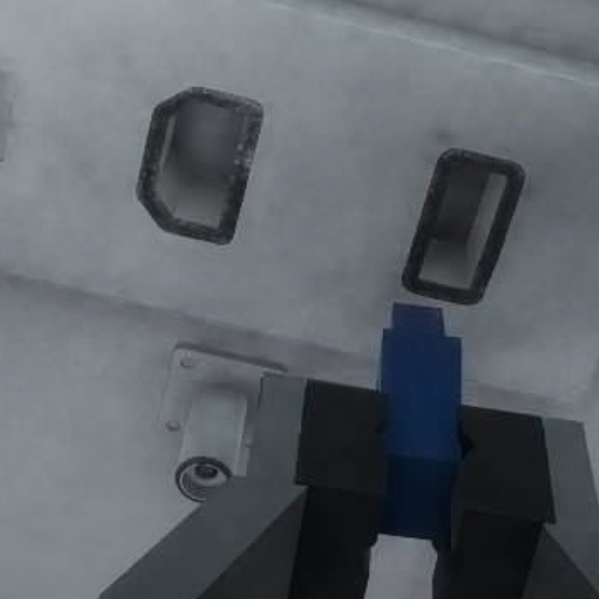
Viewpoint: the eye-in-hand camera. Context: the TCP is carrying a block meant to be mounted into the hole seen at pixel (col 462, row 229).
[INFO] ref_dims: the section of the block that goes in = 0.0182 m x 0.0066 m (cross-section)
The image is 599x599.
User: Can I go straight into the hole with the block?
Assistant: Not yet. Swing the block's tail end 2° left and 11° farther from the camera, pivoting on its leading end. Twist it 7° clockwise, as seen from its tail end. Shift the block 7.4 mm right and 13.1 mm closer to the camera. Then push it straight in.
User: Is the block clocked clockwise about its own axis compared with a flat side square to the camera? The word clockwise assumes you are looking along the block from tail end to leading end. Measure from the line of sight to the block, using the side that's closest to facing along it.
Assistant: Yes
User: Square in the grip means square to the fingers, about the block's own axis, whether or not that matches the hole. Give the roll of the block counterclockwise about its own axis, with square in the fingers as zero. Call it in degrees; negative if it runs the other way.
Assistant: 2
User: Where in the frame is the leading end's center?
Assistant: [408, 368]
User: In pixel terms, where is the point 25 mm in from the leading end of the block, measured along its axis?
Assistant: [414, 489]
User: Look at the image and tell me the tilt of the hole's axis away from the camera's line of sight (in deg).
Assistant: 35°
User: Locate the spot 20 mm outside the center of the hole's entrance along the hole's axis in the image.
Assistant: [467, 326]
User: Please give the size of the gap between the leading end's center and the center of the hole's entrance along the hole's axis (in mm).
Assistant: 12.0 mm
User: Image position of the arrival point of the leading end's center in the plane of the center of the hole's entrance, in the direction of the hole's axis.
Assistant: [409, 308]
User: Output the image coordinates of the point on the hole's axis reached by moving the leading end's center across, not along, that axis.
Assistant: [465, 285]
